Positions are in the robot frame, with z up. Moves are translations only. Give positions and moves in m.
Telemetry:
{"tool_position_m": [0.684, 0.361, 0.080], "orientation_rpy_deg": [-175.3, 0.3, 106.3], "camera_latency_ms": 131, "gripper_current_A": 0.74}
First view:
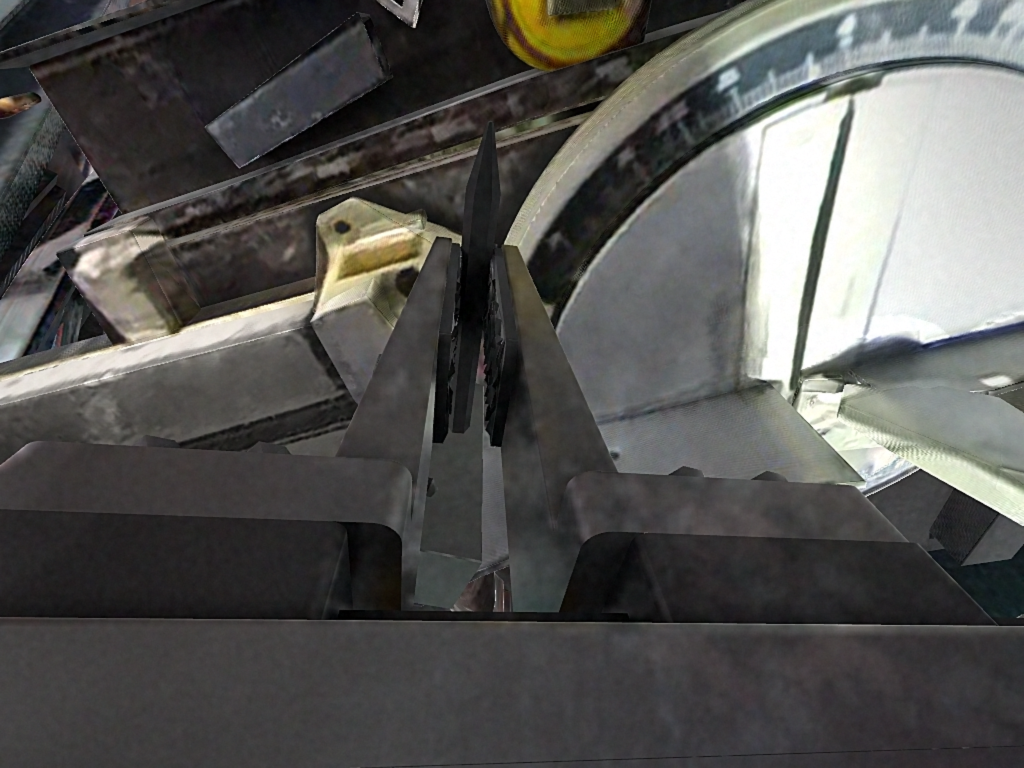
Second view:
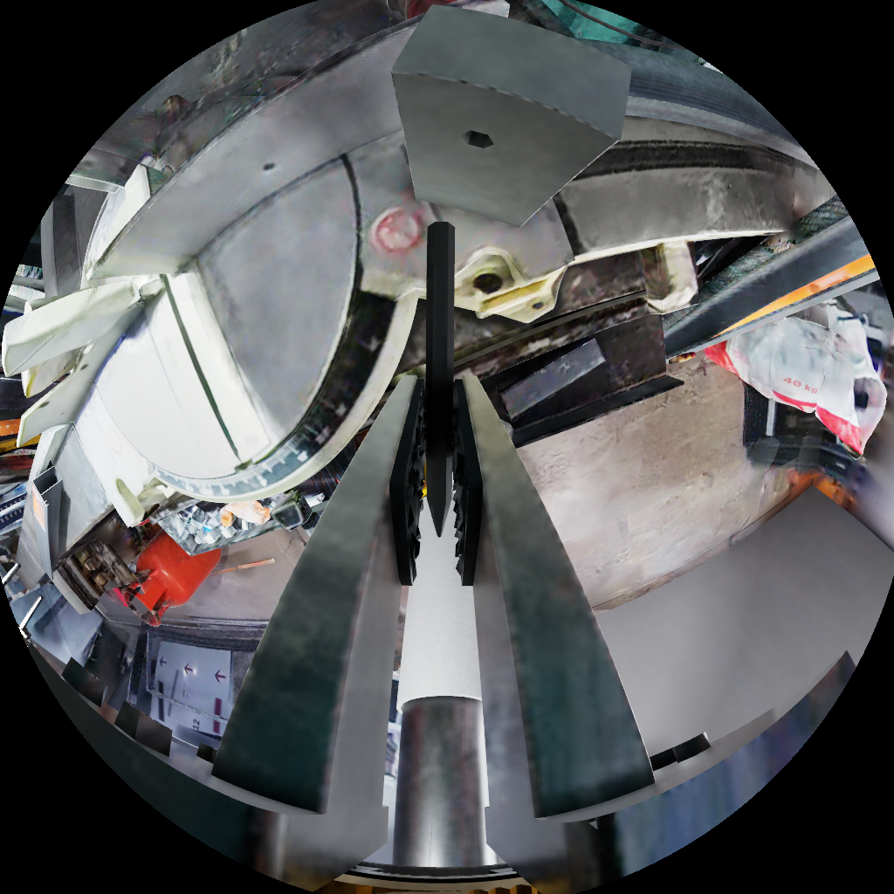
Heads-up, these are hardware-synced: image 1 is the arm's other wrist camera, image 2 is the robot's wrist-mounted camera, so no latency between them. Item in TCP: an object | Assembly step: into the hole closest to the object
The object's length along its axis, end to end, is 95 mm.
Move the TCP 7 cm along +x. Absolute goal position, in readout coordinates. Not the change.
[0.754, 0.361, 0.080]

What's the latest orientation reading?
[-175.3, 0.3, 106.3]
